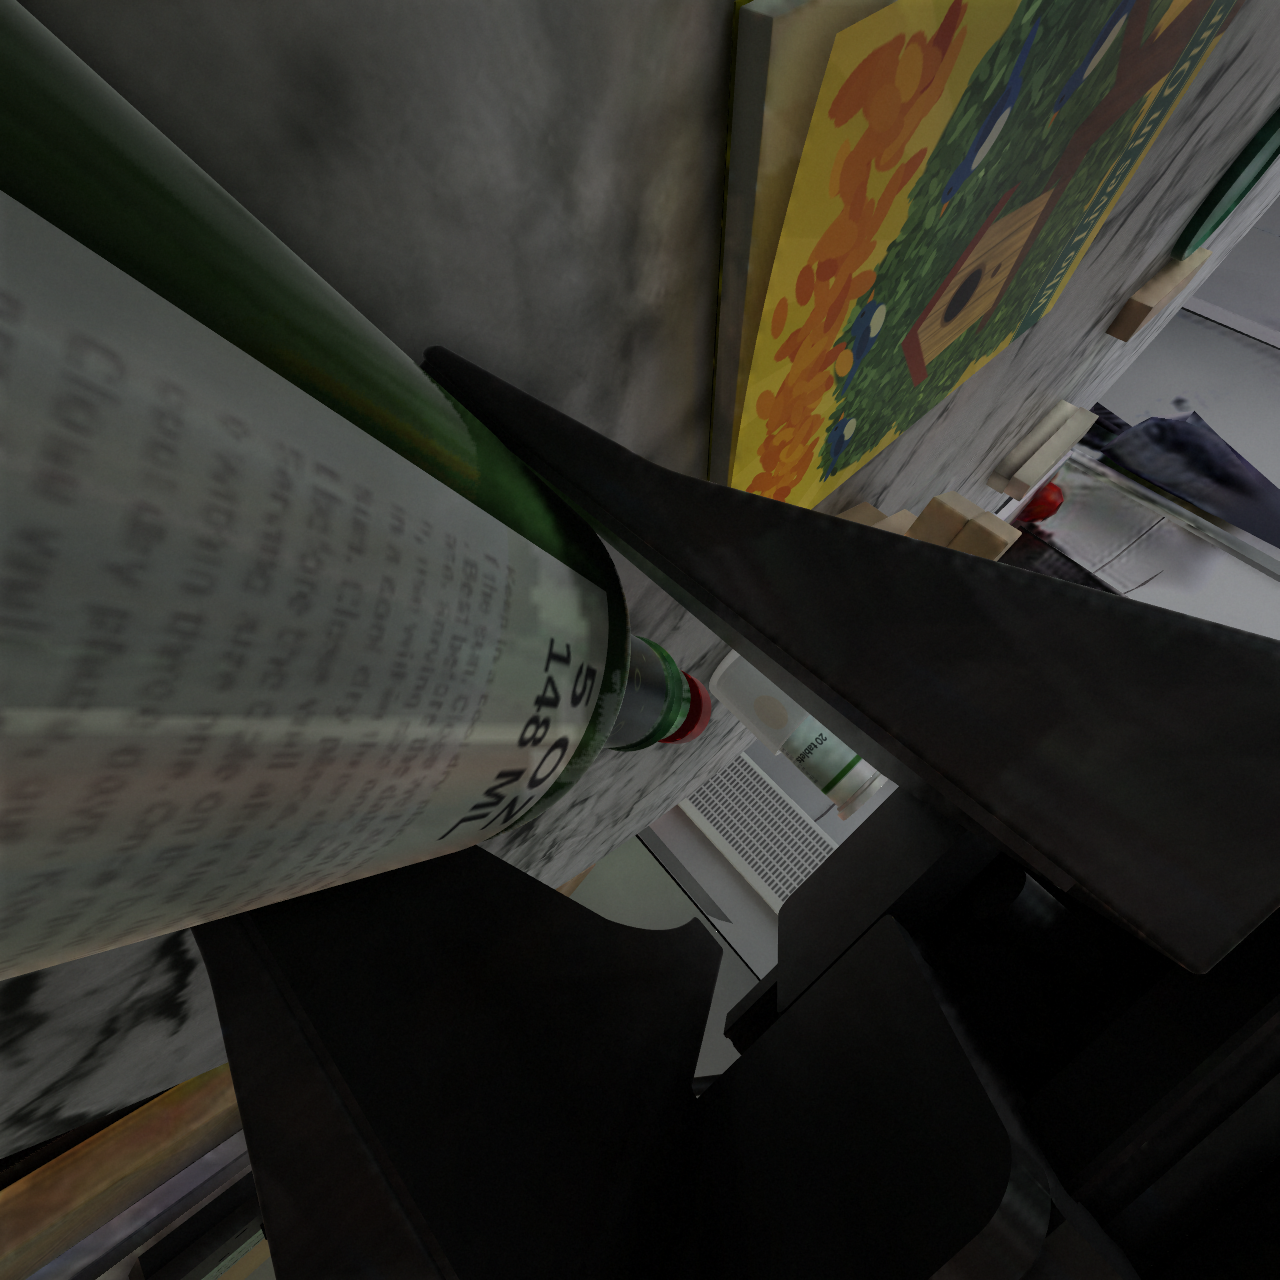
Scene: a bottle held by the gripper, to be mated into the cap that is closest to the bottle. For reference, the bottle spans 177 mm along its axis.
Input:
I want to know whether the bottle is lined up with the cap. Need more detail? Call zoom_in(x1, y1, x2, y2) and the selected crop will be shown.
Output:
zoom_in(440, 540, 810, 910)
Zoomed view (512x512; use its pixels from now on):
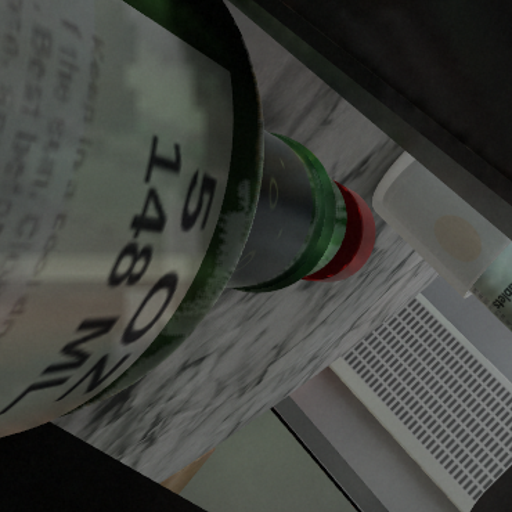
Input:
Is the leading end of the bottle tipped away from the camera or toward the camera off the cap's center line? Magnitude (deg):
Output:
Away, 1°
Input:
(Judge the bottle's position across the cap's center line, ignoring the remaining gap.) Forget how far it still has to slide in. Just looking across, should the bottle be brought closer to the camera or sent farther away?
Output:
farther away
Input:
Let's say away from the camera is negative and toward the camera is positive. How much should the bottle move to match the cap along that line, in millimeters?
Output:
-3.8 mm
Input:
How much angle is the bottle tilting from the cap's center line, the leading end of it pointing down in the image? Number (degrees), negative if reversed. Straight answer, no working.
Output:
-1
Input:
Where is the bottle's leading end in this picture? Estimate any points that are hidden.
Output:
[289, 219]
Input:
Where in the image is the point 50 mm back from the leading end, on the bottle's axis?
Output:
[171, 190]
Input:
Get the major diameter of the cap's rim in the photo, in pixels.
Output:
101 px
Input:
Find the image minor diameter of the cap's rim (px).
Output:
95 px
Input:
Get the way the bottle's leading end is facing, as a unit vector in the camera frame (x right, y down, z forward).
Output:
[0.32, 0.17, 0.93]
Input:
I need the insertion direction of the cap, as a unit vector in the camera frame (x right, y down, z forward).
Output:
[0.33, 0.20, 0.92]
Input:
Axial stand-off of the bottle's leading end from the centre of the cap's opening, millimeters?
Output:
27.1 mm
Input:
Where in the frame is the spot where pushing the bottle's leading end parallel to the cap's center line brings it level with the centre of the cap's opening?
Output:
[328, 231]
